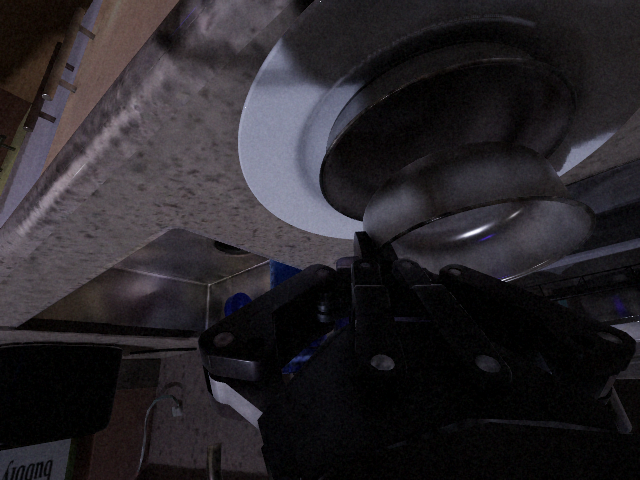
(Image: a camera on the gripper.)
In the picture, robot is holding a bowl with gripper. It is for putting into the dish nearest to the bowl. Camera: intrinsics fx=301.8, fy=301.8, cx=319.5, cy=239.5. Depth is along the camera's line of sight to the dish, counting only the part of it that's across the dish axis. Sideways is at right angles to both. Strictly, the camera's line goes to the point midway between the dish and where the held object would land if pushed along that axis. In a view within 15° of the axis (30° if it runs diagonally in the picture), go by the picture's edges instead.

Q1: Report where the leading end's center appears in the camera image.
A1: [445, 198]

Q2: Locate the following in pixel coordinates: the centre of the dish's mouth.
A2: [434, 170]

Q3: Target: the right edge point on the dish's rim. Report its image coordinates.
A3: [568, 121]

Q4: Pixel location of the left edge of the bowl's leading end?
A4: [375, 222]

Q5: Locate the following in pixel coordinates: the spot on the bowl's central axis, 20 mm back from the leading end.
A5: [454, 226]

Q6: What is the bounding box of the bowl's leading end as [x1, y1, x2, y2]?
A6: [370, 141, 530, 236]

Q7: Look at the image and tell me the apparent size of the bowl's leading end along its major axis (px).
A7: 166 px

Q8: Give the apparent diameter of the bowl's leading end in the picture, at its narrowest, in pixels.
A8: 82 px

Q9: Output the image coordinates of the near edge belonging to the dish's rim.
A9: [407, 88]

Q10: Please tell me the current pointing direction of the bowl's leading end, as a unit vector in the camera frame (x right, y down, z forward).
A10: [-0.07, -0.87, 0.50]

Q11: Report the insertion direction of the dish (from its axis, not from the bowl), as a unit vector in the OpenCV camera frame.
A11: [-0.10, -0.90, 0.42]

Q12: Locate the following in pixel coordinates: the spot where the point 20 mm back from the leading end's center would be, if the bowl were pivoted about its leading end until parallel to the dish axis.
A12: [454, 228]

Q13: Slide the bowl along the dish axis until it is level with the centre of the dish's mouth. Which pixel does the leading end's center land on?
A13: [440, 183]

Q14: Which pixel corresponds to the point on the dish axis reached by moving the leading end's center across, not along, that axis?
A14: [439, 186]

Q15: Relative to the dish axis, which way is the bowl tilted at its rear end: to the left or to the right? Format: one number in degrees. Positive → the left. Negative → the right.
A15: -1

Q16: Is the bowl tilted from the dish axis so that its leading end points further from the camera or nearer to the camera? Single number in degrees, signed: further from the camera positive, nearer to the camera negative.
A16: 5

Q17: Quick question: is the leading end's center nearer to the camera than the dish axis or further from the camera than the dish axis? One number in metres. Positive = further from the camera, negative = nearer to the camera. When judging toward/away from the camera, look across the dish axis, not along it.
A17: 0.0166

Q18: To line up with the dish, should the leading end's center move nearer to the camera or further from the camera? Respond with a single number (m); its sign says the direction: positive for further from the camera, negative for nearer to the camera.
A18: -0.0166
